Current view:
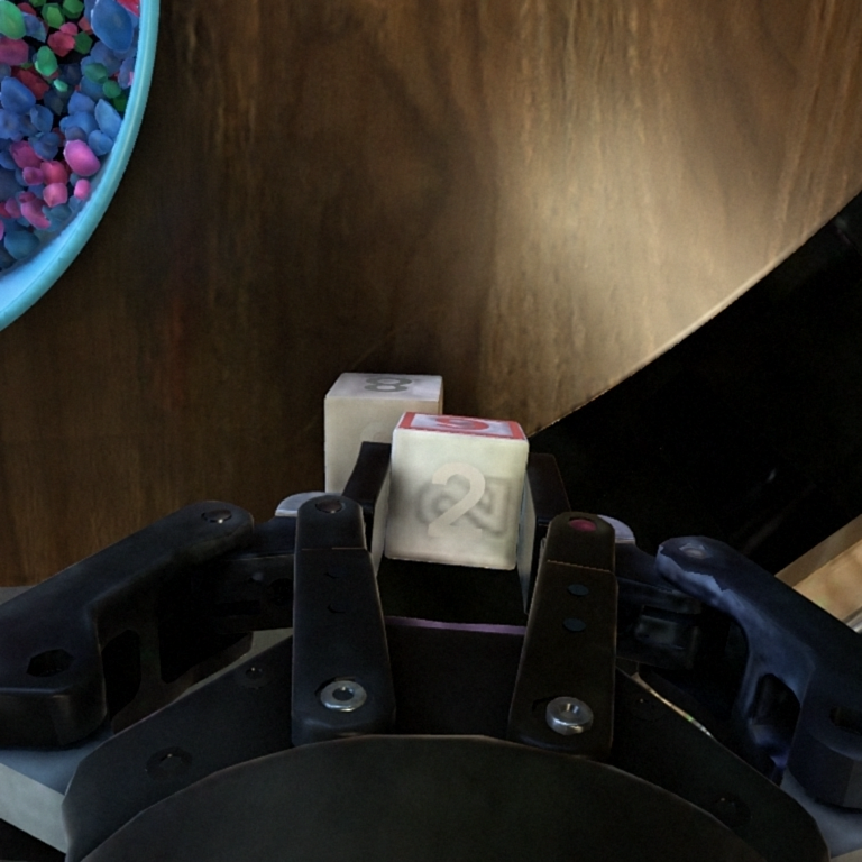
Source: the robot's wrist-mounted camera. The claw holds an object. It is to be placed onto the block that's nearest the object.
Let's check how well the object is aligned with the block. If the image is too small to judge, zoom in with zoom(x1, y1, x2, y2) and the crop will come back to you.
zoom(190, 190, 610, 610)
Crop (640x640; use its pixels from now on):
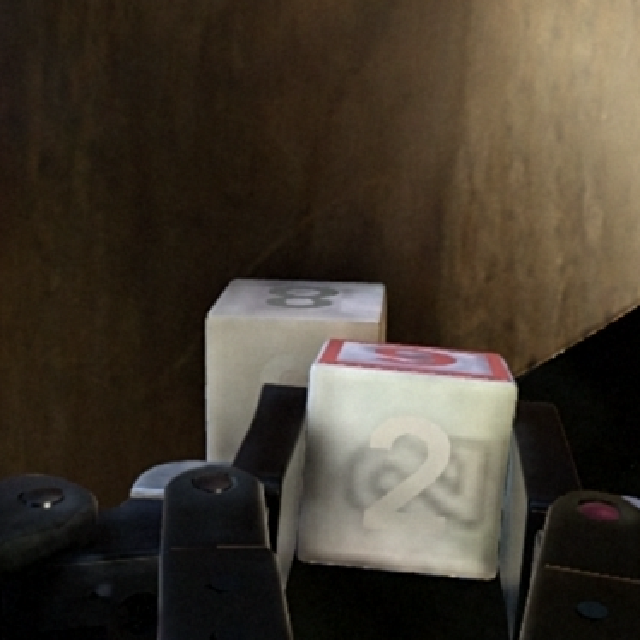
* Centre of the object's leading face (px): (406, 433)
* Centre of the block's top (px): (291, 402)
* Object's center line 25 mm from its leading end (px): (404, 467)
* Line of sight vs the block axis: 19°
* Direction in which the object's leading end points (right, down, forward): [0.04, -0.15, 0.99]
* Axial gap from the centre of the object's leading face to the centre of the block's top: 4.0 mm
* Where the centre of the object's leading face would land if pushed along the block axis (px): (406, 425)
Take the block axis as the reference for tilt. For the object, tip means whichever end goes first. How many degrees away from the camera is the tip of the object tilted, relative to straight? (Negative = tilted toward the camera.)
8°
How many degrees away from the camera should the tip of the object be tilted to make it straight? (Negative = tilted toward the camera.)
-8°
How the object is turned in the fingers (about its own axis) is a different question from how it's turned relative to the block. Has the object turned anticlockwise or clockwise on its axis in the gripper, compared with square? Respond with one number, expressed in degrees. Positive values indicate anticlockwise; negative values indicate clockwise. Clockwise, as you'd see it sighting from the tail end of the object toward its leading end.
-1
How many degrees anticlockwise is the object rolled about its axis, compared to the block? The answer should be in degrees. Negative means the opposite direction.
-4
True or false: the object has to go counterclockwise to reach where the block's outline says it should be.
True.
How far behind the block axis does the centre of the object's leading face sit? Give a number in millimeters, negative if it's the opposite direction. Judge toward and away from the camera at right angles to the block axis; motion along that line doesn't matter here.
0.1
